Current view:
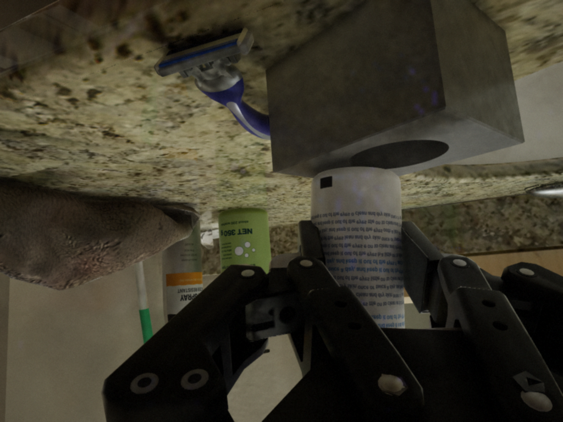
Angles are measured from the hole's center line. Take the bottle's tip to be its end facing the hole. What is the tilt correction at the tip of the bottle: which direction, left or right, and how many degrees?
Left, 5°
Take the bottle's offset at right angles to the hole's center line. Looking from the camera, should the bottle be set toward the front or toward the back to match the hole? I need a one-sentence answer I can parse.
It should be set toward the front.
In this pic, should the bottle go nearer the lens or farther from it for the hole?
Nearer
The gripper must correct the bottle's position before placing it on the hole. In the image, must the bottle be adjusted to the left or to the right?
To the right
